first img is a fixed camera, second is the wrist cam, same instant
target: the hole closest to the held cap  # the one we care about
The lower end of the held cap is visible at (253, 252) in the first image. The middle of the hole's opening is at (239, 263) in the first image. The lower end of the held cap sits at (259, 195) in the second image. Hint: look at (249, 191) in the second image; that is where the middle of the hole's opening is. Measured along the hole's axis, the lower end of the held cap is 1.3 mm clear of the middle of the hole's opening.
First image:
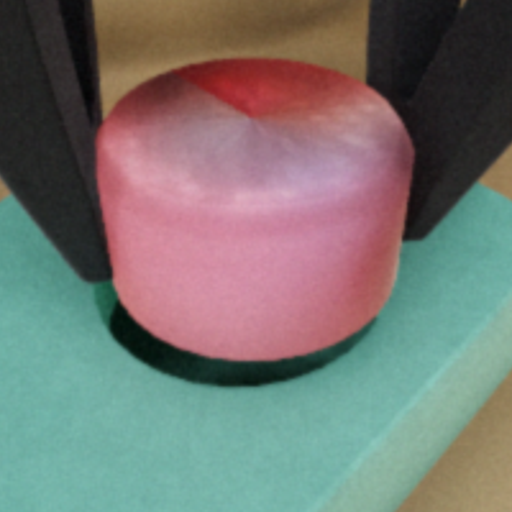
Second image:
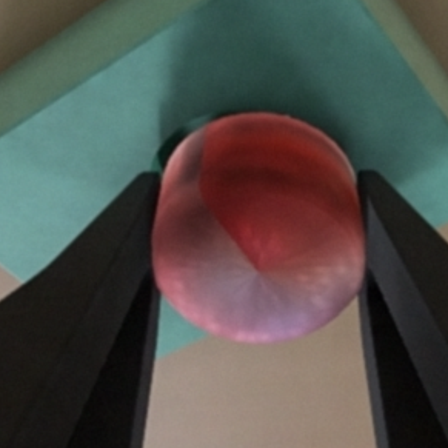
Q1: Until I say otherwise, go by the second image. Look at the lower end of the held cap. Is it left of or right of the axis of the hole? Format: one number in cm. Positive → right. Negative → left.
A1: 0.17
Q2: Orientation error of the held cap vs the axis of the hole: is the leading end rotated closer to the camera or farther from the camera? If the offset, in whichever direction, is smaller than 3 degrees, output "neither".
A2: farther
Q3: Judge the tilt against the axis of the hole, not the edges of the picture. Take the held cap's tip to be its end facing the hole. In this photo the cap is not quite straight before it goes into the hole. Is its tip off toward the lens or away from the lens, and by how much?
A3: Away from the lens, 4°
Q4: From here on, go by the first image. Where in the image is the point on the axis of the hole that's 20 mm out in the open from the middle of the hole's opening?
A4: (236, 111)
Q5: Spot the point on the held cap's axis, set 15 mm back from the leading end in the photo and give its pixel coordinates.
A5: (253, 135)
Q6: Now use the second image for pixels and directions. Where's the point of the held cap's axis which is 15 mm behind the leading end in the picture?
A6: (259, 261)
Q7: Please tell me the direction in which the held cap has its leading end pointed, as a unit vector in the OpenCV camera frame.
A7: [0.00, -0.47, 0.88]
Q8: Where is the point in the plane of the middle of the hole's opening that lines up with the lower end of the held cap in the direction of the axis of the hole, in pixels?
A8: (259, 190)
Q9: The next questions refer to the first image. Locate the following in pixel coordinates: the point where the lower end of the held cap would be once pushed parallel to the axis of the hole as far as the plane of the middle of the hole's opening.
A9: (253, 260)
